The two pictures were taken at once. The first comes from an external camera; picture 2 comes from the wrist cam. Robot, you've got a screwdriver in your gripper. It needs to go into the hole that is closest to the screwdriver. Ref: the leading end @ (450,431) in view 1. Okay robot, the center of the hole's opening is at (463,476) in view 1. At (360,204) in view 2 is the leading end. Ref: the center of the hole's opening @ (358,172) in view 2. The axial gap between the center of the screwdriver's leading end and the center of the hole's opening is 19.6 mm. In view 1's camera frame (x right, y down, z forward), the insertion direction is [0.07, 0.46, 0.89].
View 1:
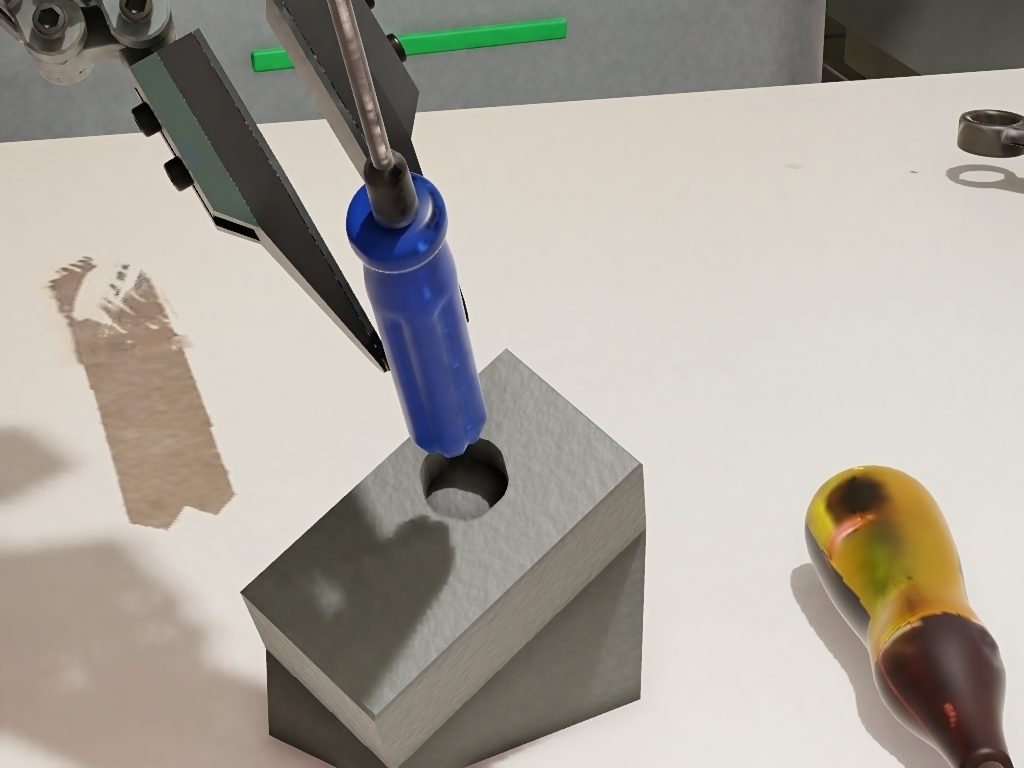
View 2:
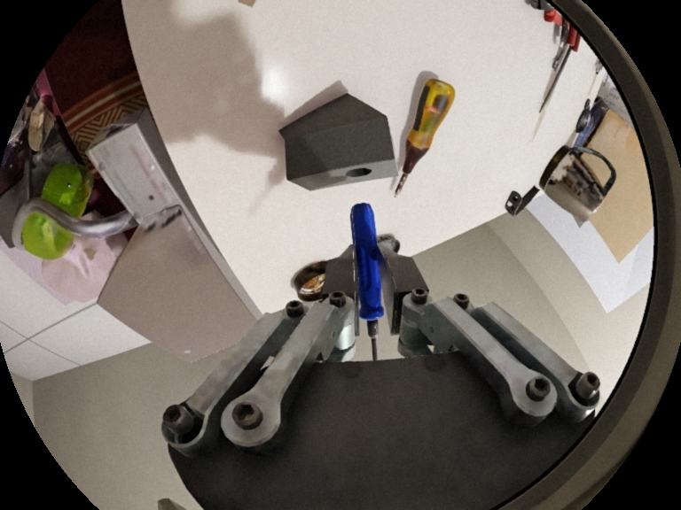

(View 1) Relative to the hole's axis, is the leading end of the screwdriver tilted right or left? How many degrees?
Right, 1 degree
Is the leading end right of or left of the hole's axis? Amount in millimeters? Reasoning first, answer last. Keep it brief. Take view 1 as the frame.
Leading end at (450,431), hole at (463,476)
Gap along the axis ≈ 19.6 mm
Pushed straight in, it lands at (460,480)
Its miss has a component of 3.3 px left
Scale that way ≈ 5.72 px/mm
Offset = 3.3 / 5.72 = 0.6 mm
Answer: Left, 0.6 mm
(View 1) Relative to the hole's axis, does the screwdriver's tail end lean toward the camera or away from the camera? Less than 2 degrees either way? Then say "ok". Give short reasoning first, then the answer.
If it were straight, the screwdriver would be seen about 27° from end-on
It's seen about 30° from end-on
Its tail end leans 30 - 27 = 3° away from the camera, so its leading end points toward the camera
Answer: Away
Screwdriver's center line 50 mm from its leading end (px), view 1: (408,269)
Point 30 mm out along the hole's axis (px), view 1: (447,399)
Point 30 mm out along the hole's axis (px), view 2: (364,221)
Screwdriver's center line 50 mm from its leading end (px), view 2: (369,289)
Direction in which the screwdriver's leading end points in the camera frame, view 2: [-0.10, -0.99, 0.05]
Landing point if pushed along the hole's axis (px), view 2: (357,173)
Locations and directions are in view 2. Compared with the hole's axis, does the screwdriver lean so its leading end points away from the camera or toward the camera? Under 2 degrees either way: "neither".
Away
